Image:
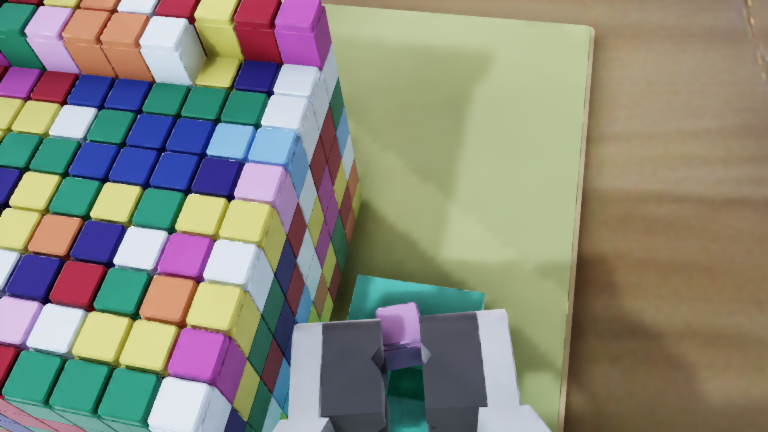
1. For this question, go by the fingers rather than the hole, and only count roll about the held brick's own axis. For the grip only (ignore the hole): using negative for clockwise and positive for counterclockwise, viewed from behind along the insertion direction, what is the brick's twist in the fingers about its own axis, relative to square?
7°
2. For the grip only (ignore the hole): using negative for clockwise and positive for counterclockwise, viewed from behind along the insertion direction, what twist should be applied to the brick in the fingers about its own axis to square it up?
-7°
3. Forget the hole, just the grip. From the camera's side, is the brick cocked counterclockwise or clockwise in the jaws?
counterclockwise
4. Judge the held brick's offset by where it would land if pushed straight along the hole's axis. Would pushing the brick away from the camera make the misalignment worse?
Yes
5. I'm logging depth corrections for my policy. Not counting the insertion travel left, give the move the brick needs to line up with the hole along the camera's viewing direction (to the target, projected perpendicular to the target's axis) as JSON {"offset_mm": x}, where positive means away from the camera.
{"offset_mm": -3.0}
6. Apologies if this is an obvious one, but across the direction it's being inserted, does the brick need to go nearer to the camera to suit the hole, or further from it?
nearer
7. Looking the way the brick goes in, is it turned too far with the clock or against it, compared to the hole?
Against it
